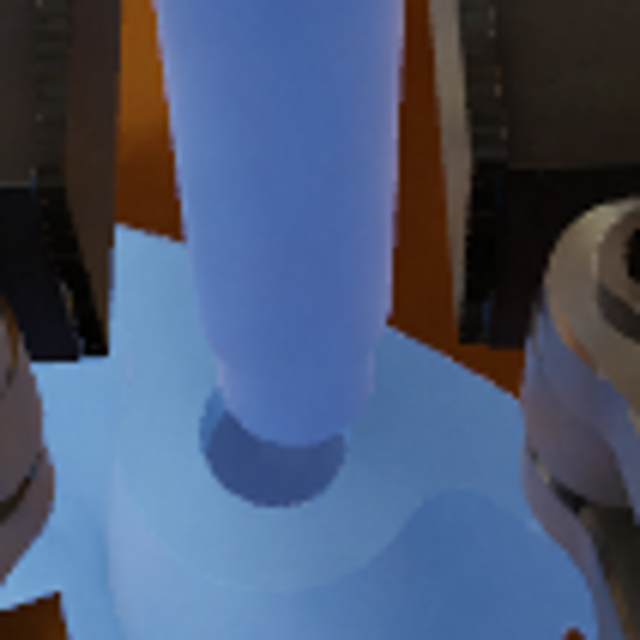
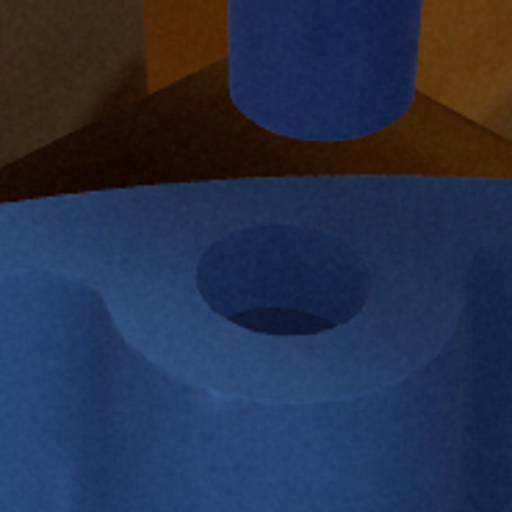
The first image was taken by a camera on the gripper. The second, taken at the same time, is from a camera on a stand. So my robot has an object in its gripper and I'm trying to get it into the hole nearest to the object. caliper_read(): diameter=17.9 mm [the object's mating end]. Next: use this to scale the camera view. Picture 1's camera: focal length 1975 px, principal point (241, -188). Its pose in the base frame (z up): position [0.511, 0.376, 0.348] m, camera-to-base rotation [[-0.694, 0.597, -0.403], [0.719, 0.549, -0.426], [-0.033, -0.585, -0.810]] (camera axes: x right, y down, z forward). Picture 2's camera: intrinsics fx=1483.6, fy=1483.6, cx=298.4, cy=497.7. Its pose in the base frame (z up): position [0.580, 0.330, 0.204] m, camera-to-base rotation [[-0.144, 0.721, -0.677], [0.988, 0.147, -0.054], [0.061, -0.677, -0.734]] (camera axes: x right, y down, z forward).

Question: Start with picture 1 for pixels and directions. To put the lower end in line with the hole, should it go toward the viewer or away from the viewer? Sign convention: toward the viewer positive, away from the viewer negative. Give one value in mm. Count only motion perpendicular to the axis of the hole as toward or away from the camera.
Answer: -1

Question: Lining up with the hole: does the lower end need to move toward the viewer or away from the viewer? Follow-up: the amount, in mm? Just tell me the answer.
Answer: away, 1 mm

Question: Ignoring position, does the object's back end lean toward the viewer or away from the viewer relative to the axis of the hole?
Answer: away

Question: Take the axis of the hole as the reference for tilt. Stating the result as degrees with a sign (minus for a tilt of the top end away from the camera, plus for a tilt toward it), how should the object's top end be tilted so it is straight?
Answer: +4°
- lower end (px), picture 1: (296, 373)
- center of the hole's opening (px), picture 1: (275, 430)
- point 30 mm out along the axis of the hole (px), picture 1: (270, 341)
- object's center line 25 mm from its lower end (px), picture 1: (291, 275)
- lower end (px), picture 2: (321, 98)
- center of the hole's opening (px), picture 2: (283, 277)
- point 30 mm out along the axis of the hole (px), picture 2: (301, 21)
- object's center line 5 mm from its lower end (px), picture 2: (323, 50)
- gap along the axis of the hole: 21 mm
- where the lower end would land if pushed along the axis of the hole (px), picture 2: (307, 271)
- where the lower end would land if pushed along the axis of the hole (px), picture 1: (297, 434)

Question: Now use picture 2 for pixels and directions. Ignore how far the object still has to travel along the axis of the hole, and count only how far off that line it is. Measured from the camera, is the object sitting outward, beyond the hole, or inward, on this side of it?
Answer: Outward

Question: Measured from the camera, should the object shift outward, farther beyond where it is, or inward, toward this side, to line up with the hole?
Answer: Inward
